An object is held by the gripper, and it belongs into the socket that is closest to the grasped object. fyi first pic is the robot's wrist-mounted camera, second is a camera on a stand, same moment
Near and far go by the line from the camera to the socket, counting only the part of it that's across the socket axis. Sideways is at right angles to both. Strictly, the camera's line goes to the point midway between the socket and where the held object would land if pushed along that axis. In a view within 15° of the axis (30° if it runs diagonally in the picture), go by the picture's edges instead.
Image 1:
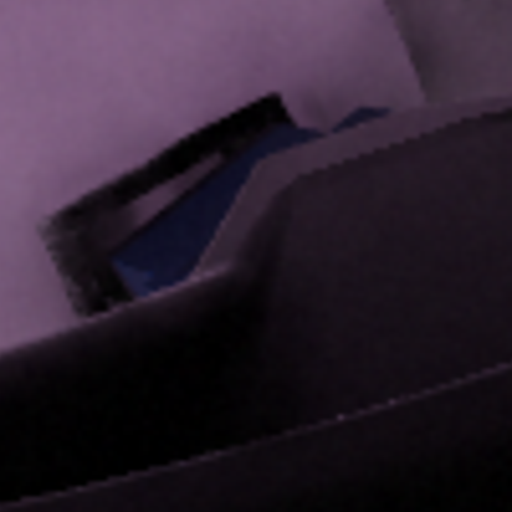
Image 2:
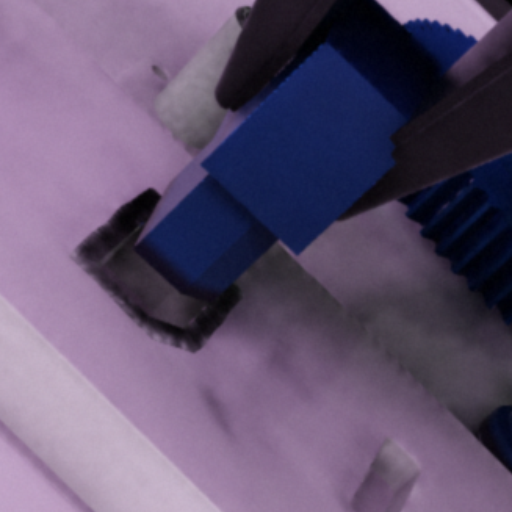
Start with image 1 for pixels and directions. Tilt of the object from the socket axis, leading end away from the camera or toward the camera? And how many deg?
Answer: 2° toward
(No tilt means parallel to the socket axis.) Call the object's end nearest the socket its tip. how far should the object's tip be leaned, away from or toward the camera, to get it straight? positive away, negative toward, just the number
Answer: +2°
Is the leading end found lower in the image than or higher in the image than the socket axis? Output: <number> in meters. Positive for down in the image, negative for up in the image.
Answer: -0.0005
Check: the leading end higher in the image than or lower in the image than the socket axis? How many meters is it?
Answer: 0.0005 m higher
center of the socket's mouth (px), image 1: (197, 232)
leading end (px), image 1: (218, 232)
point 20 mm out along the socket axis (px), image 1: (328, 277)
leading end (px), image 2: (186, 247)
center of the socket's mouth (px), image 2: (167, 271)
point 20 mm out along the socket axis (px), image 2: (307, 128)
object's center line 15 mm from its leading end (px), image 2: (296, 141)
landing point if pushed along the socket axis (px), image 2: (166, 267)
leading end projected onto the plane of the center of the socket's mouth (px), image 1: (201, 226)
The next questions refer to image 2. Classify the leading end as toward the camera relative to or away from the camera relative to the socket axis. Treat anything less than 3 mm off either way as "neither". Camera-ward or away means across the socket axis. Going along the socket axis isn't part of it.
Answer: neither
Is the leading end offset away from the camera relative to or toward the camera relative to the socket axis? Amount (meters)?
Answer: 0.0005 m away
